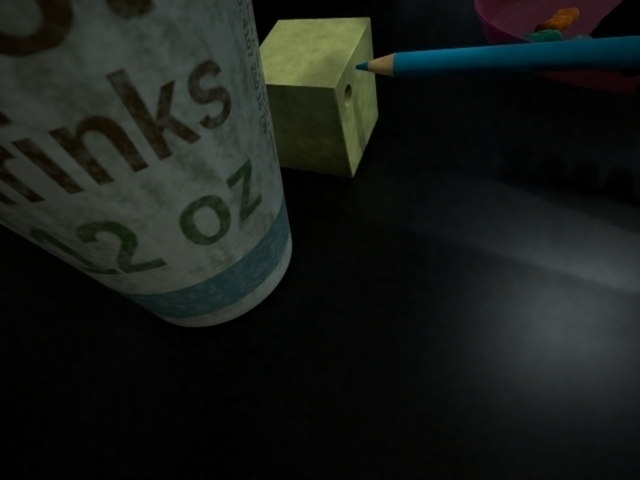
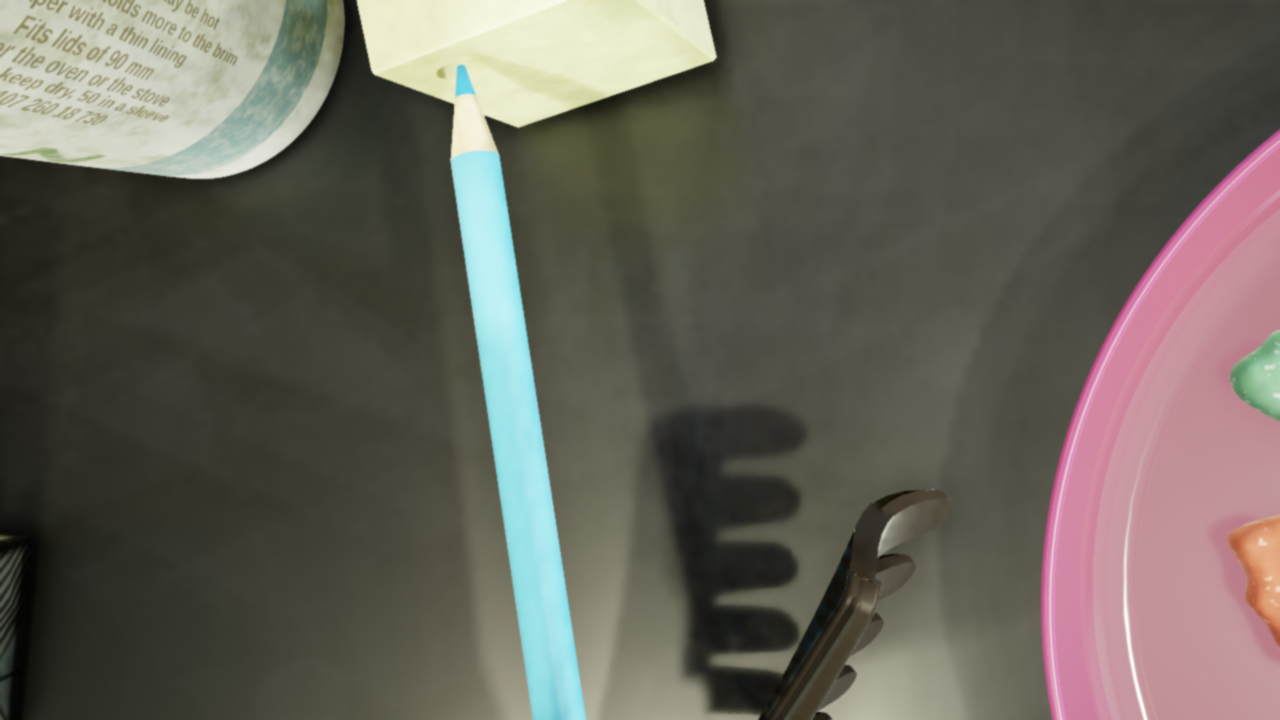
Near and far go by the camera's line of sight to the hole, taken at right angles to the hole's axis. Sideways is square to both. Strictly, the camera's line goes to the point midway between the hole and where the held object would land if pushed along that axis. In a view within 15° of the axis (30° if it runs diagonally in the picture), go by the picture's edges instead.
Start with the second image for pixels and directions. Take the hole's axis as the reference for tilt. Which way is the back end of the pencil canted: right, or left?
It's canted left.
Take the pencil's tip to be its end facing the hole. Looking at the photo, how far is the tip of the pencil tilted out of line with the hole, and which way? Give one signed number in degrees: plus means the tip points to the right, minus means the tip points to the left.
3°
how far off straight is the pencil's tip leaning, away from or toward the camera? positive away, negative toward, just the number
+4°
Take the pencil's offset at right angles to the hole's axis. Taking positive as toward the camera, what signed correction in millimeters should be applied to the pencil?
-9.3 mm
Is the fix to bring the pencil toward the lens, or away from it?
Away from the lens, 9.3 mm.
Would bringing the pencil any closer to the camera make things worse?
Yes
